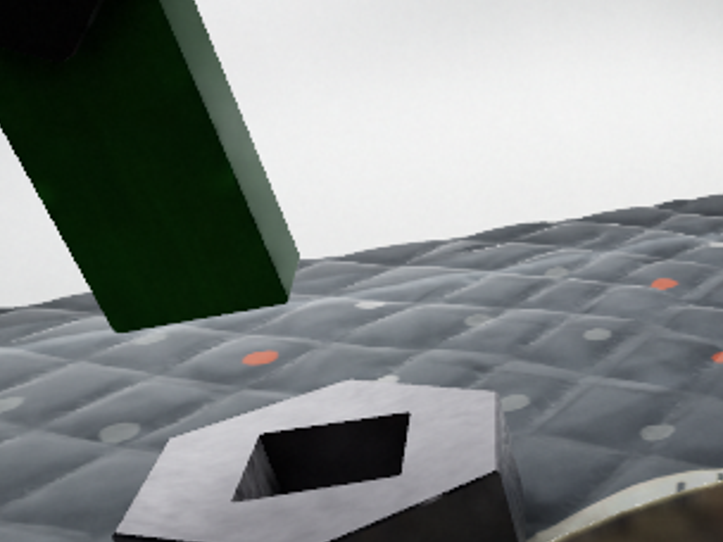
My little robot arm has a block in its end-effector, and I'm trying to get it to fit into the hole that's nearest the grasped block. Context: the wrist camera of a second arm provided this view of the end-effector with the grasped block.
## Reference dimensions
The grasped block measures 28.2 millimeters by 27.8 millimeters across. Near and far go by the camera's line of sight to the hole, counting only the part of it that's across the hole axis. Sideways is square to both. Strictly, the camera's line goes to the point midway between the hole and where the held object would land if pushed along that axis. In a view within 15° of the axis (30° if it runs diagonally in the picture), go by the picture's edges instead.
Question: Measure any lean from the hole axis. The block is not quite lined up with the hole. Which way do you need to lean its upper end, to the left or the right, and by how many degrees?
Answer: To the right, 3.1°
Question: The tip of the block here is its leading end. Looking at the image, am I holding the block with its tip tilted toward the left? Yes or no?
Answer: No
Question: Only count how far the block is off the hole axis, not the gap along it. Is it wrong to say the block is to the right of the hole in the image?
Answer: Yes
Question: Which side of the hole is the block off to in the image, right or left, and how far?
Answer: Left, 8.0 mm
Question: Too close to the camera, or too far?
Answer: Too far.
